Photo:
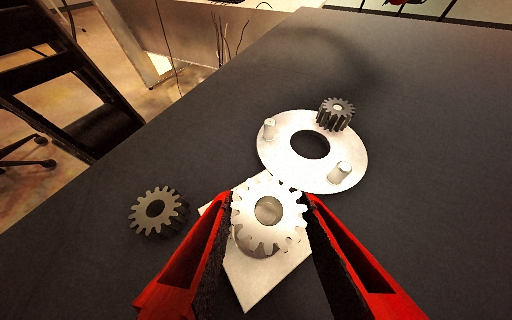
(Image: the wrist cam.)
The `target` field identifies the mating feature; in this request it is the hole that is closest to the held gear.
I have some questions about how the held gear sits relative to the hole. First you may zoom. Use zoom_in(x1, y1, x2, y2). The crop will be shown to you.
zoom_in(190, 160, 310, 280)
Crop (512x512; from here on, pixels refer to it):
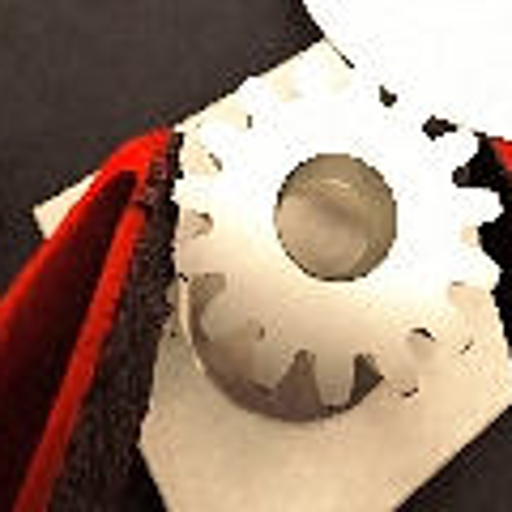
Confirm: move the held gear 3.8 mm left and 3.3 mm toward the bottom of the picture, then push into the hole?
No. Tilt the held gear's top 13 degrees toward the top of the picture, pivoting on its lower end. Then make that move, and push it straight in.
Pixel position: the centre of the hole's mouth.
(295, 285)
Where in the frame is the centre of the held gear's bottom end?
(322, 226)
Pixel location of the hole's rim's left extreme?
(178, 285)
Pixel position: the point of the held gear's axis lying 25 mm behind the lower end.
(336, 215)
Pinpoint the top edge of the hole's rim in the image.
(294, 172)
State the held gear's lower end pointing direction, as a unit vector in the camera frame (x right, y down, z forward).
[-0.01, 0.38, 0.93]
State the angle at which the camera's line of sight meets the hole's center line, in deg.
11 degrees
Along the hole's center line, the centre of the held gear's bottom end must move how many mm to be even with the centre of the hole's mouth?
Can't tell exactly when looking along the axis: about 25 to 40 mm. A look from the side would settle it.
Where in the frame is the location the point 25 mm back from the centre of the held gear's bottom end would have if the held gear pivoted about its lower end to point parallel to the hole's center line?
(333, 171)
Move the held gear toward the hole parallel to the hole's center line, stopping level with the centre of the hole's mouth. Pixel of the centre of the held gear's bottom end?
(314, 267)
